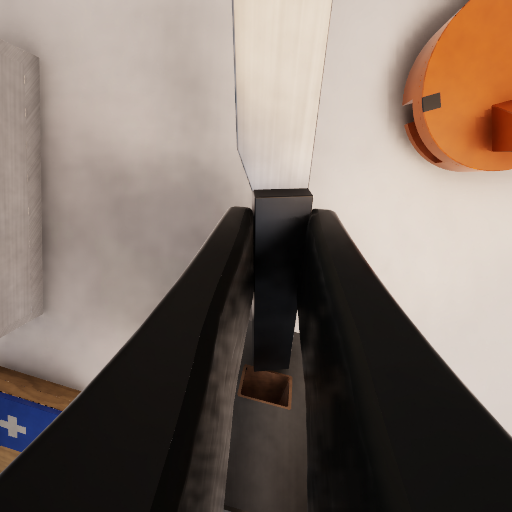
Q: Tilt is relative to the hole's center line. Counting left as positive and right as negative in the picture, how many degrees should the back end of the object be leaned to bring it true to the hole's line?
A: -9°
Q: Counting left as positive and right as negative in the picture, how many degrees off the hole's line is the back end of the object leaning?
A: 9°
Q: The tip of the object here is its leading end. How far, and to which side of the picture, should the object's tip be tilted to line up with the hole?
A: 9° to the left
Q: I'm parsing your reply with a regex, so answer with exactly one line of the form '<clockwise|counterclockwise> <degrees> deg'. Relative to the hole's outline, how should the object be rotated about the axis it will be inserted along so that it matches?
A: clockwise 15 deg
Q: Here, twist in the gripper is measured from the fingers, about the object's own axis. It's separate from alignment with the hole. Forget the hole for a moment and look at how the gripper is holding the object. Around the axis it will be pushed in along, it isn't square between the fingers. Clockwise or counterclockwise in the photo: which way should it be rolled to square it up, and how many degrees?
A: clockwise, 10 degrees
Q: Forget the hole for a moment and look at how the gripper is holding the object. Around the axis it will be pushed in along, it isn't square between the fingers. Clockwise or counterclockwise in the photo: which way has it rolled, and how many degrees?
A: counterclockwise, 10 degrees
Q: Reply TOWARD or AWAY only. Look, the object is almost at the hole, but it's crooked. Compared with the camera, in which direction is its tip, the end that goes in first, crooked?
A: AWAY
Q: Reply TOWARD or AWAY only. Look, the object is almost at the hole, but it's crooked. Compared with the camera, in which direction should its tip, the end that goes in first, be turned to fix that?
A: TOWARD
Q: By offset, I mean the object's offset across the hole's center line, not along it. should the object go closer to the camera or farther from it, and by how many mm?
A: closer to the camera, 7.9 mm
